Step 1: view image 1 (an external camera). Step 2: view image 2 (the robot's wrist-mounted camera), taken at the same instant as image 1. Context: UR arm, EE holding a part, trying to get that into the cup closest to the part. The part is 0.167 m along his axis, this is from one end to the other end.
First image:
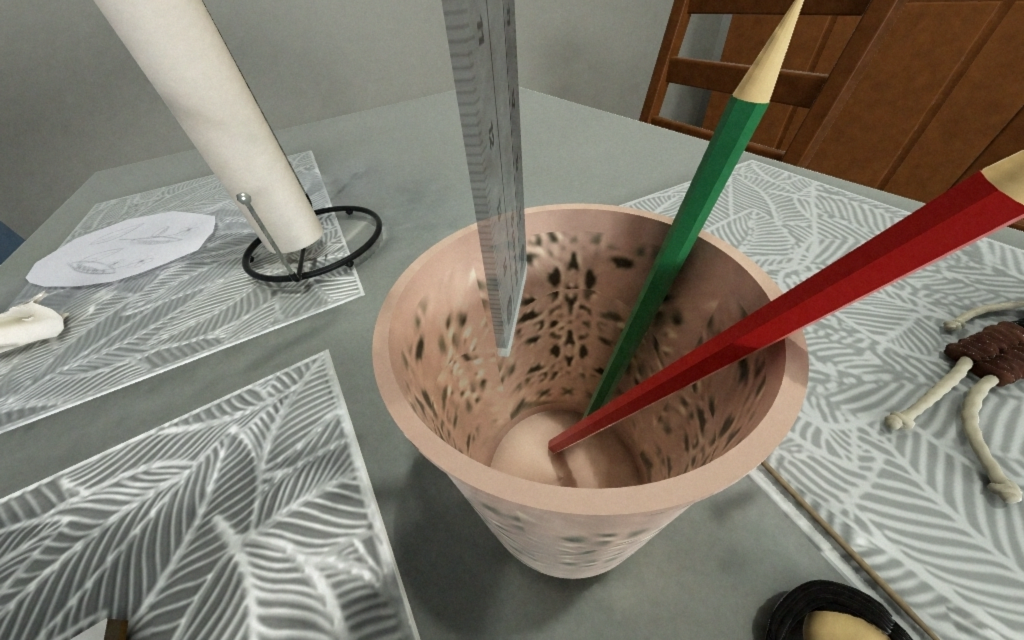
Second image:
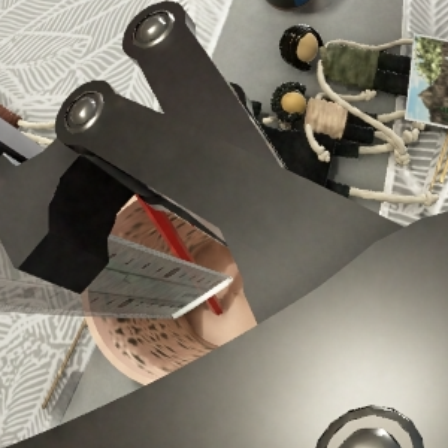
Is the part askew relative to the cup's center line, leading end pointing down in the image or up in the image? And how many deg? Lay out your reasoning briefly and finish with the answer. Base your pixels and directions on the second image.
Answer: Leading end at (204, 298)
50 mm back along its center line: (160, 292)
If it were straight, that would be at (163, 295)
The difference has a component of 2.4 px up in the image
At about 3.1 px/mm, that's 2.4 / 3.1 = 0.8 mm
Its rear end leans asin(0.8 / 50) = 1° that way, so its leading end points down in the image
So: 1° down
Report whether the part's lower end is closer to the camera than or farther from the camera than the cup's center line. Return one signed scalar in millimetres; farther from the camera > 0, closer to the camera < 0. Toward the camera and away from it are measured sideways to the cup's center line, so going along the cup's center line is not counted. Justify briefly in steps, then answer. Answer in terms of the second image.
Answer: The second image: leading end at (204, 298), cup at (176, 284)
The first image: leading end at (514, 310), cup at (570, 296)
Let g be the gap along the axis, d the offset away from the second image's camera, and s the offset downward in the second image
s ≈ 4.7 mm
In the second image it looks -12.2 mm out along the axis: 0.32 g + 0.95 d - 0.03 s = -12.2
In the first image it looks -3.5 mm out along the axis: 0.75 g + 0.51 d + 0.43 s = -3.5
Solving: g = 1.6 mm, d = -13.2 mm
So: -13.2
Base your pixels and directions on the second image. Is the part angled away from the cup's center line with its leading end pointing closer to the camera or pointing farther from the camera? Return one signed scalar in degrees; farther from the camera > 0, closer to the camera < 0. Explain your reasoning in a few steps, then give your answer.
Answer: If it were straight, the part would be seen about 15° from end-on
It's seen about 16° from end-on
Its rear end leans 16 - 15 = 1° farther from the camera, so its leading end points closer to the camera
So: -1
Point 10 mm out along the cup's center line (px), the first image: (571, 262)
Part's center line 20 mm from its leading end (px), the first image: (507, 232)
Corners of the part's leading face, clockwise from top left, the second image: (175, 314), (231, 277), (233, 281), (177, 318)
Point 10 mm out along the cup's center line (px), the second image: (169, 282)
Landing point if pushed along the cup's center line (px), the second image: (205, 298)
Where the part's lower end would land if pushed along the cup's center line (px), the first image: (515, 316)
